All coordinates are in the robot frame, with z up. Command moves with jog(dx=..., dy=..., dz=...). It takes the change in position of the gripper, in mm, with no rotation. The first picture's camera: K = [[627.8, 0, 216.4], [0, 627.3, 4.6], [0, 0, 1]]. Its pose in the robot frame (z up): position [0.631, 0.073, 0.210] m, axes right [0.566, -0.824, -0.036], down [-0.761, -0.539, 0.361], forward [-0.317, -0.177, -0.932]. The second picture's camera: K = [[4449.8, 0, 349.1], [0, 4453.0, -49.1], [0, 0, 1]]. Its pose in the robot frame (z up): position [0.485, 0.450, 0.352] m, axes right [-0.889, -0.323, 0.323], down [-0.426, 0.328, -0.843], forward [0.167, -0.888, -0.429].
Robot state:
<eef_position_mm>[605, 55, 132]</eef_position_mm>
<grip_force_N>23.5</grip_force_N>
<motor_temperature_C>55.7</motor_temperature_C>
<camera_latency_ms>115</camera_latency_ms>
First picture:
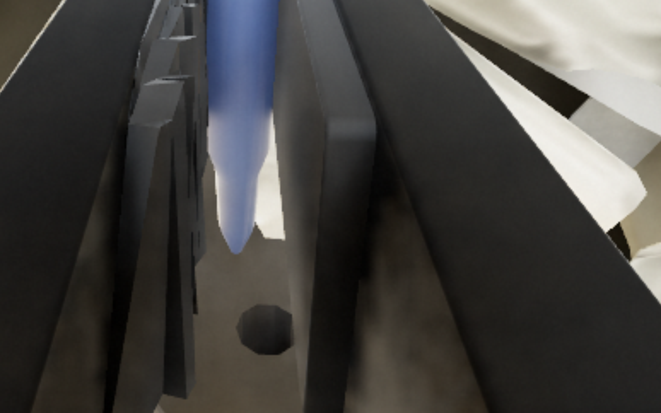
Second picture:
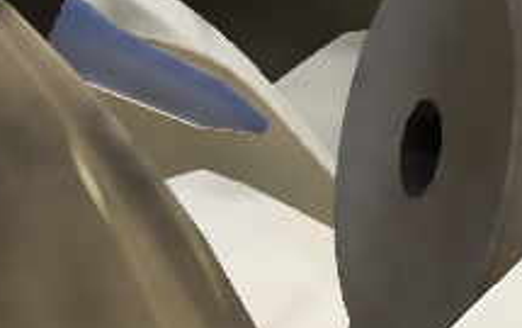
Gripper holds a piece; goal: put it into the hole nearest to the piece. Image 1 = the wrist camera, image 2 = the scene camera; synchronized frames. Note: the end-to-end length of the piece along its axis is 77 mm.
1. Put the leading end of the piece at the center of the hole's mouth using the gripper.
jog(dx=-14, dy=-17, dz=-3)

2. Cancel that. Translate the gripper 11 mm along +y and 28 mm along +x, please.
jog(dx=28, dy=11, dz=0)
